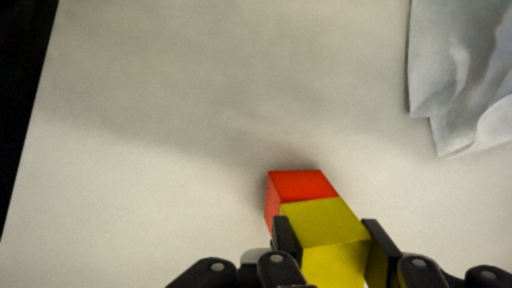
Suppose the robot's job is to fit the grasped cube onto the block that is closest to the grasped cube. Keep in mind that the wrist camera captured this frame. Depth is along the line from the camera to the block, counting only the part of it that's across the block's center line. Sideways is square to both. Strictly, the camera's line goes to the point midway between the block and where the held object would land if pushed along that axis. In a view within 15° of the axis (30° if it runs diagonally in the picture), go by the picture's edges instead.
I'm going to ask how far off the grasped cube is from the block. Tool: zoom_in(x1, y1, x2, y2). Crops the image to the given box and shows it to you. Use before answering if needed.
zoom_in(230, 148, 370, 288)
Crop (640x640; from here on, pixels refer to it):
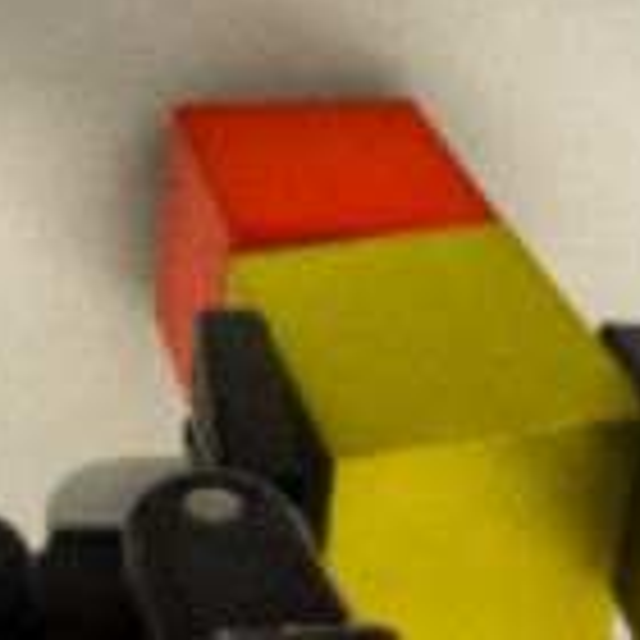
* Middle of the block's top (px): x=360, y=354
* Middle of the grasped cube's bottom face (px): x=357, y=359
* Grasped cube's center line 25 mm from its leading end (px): x=456, y=533
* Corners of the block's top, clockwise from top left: x=235, y=238, x=515, y=225, x=474, y=460, x=209, y=479
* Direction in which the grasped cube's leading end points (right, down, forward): [-0.24, -0.43, 0.87]
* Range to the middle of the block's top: 19.0 cm
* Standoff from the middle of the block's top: 4 mm
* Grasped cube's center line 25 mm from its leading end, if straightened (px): x=447, y=523
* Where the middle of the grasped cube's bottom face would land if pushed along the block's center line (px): x=346, y=338
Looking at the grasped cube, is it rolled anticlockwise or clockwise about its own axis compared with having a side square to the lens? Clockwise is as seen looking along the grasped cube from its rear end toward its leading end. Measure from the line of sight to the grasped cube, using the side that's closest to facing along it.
Clockwise
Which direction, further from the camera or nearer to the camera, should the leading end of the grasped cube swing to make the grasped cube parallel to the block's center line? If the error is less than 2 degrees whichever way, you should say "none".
Further
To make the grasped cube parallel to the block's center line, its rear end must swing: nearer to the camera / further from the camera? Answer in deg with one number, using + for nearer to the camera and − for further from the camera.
4
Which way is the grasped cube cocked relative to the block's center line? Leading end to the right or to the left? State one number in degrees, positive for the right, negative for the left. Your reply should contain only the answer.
-1
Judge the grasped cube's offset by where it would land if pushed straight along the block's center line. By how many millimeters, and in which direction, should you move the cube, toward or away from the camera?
3 mm away from the camera
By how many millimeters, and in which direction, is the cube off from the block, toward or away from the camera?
3 mm toward the camera
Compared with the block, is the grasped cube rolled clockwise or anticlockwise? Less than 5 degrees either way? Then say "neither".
neither
